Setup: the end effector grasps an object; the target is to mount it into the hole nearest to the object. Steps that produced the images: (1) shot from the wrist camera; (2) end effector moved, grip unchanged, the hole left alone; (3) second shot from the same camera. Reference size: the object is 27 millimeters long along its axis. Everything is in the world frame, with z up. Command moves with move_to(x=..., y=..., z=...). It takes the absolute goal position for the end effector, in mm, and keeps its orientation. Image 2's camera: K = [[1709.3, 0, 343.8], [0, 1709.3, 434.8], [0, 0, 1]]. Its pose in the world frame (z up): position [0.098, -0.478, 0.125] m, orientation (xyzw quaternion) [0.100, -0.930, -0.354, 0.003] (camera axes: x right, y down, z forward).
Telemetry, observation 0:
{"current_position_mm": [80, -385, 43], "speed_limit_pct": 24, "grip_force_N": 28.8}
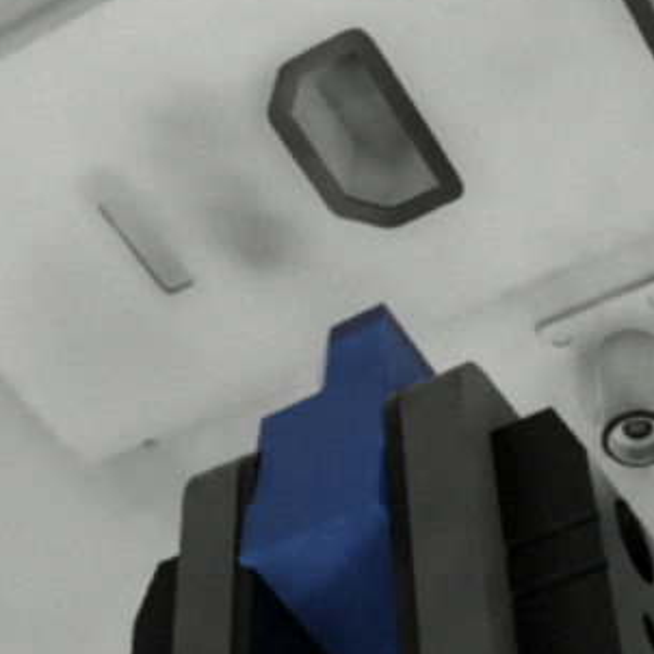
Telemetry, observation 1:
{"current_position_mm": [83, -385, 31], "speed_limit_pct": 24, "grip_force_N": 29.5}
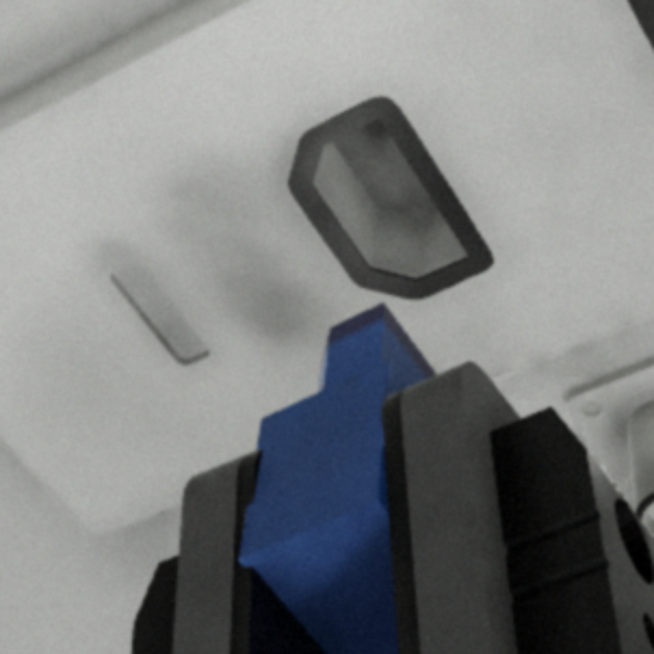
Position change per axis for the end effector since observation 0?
[3, 0, -12]
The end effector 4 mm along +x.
move_to(x=87, y=-385, z=31)
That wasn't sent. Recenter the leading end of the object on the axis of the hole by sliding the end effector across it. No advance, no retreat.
move_to(x=85, y=-382, z=31)
